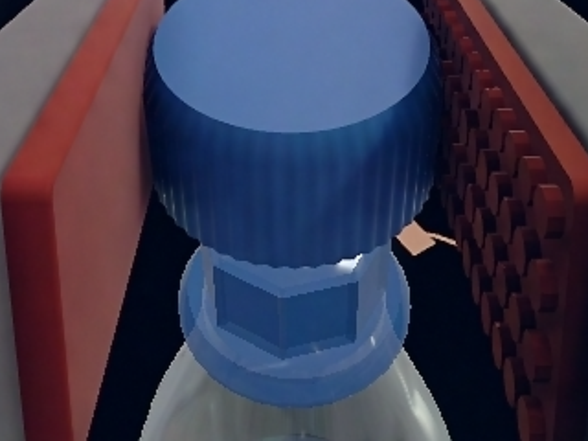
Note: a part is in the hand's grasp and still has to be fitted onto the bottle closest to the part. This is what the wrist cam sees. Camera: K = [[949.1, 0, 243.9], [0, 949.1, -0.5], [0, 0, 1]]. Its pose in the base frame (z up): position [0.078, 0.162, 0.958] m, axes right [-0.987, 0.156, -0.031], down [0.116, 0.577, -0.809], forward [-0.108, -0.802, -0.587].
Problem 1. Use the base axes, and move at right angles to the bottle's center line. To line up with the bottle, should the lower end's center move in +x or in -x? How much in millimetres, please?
-x, 1.9 mm

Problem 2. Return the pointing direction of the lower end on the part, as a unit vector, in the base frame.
[0.00, 0.02, -1.00]

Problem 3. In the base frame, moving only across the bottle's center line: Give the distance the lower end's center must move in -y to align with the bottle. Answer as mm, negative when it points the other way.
8.9

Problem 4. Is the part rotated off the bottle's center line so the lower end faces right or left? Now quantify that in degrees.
0 degrees

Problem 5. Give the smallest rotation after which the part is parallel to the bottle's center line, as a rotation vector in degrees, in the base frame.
[-1, 0, 0]

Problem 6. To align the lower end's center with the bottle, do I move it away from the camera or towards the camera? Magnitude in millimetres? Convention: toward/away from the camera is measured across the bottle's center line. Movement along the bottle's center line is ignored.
Away, 9.1 mm

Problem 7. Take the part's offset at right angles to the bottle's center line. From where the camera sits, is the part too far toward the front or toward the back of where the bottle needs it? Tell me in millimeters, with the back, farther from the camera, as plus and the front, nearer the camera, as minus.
-9.1 mm

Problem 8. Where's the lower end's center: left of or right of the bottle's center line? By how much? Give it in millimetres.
Left, 0.2 mm
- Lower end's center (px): x=292, y=155
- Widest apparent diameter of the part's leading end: 283 px
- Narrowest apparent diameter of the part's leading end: 201 px
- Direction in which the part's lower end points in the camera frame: [0.04, 0.82, 0.58]
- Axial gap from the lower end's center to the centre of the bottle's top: 20.2 mm
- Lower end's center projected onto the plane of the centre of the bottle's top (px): x=292, y=275
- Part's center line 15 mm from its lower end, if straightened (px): x=291, y=47
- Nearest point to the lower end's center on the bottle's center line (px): x=293, y=98
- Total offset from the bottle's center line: 9.1 mm
